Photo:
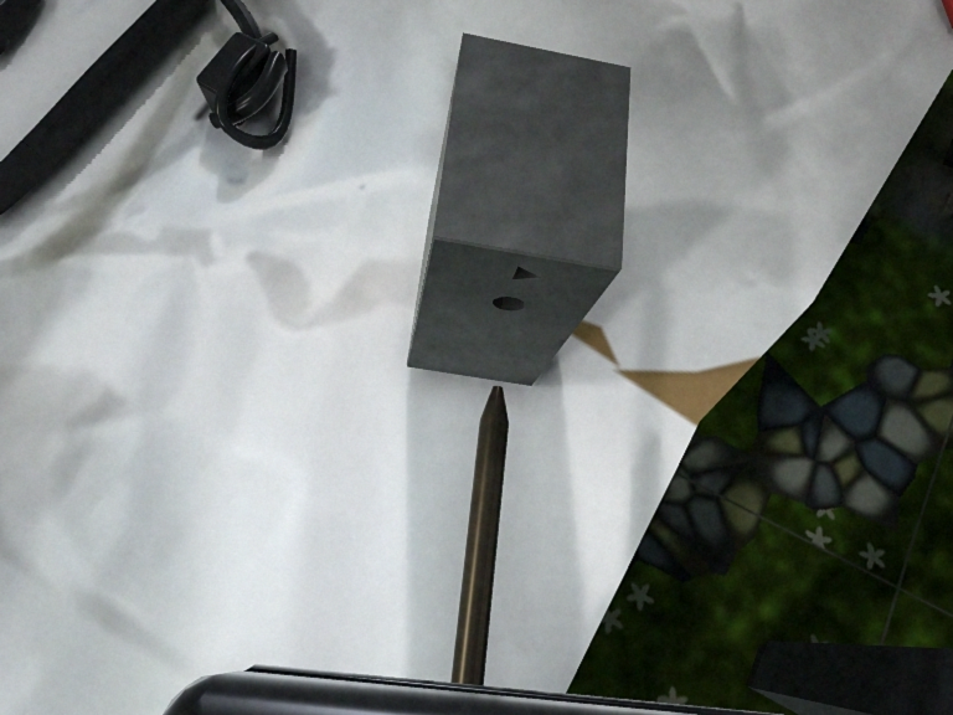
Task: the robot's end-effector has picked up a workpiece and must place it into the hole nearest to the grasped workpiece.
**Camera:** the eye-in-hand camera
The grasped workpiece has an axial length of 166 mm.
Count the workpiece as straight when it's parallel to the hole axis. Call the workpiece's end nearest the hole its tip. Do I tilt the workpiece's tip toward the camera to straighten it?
No.

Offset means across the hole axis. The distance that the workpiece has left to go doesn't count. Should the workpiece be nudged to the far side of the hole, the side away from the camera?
No
